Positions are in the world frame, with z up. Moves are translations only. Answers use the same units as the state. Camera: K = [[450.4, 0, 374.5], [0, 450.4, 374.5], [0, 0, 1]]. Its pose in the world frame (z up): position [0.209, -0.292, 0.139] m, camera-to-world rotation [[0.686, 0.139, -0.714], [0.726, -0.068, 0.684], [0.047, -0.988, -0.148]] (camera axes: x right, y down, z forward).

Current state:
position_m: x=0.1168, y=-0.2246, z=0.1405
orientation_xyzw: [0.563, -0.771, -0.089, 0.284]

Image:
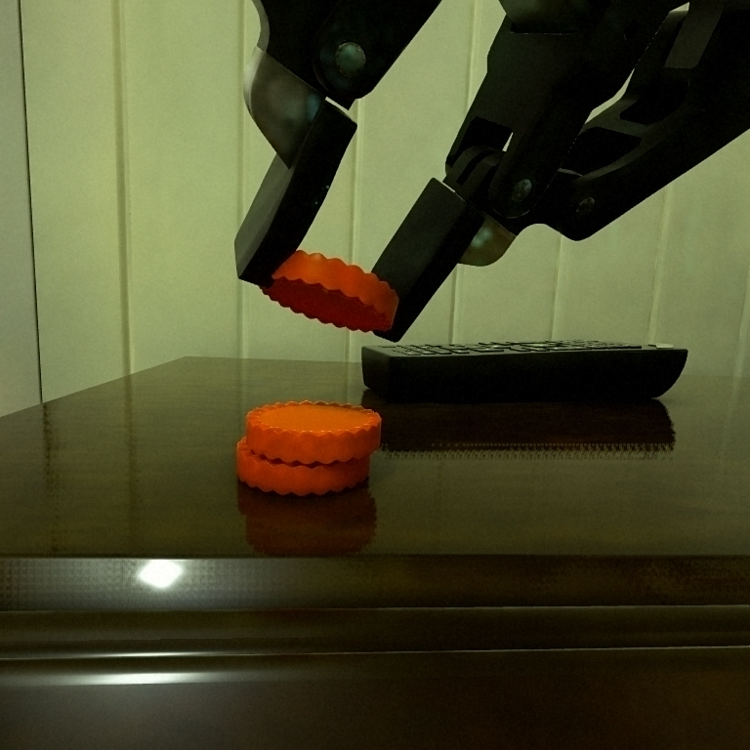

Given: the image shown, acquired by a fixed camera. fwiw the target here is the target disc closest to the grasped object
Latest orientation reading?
[0.563, -0.771, -0.089, 0.284]

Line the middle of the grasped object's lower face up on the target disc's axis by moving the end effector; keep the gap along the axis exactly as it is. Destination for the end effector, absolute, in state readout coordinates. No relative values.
x=0.1159, y=-0.2261, z=0.1405
